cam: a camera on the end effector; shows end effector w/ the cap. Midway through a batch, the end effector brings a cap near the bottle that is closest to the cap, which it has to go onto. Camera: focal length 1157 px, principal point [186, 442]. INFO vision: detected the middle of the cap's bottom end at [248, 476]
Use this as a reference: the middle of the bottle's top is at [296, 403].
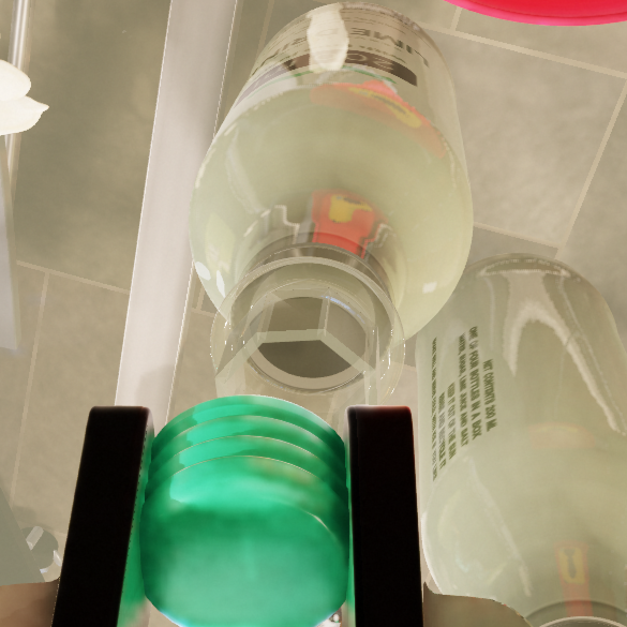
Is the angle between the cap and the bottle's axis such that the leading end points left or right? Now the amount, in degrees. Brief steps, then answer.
Leading end at [248, 476]
10 mm back along its center line: [246, 530]
If it were straight, that would be at [238, 519]
The difference has a component of 9.2 px right
At about 8.64 px/mm, that's 9.2 / 8.64 = 1.1 mm
Its tail end leans asin(1.1 / 10) = 6° that way, so its leading end points left
Answer: 6° left

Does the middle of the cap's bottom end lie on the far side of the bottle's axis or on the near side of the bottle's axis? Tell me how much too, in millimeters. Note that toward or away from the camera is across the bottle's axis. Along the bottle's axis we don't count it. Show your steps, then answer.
Leading end at [248, 476], bottle at [296, 403]
Gap along the axis ≈ 2.7 mm
Pushed straight on, it lands at [251, 465]
Its miss has a component of 69.5 px to the far side
Scale that way ≈ 7.13 px/mm
Offset = 69.5 / 7.13 = 9.7 mm
Answer: 9.7 mm to the far side

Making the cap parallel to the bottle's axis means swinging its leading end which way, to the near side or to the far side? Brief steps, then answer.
If it were straight, the cap would be seen about 31° from end-on
It's seen about 39° from end-on
Its tail end leans 39 - 31 = 8° to the far side, so its leading end points to the near side
Answer: Far side
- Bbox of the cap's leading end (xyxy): [143, 390, 354, 553]
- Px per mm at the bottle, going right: 8.3
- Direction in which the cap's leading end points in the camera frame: [0.07, -0.61, 0.79]
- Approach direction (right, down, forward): [0.16, -0.48, 0.86]
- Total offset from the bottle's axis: 10.5 mm
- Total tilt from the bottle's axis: 10°
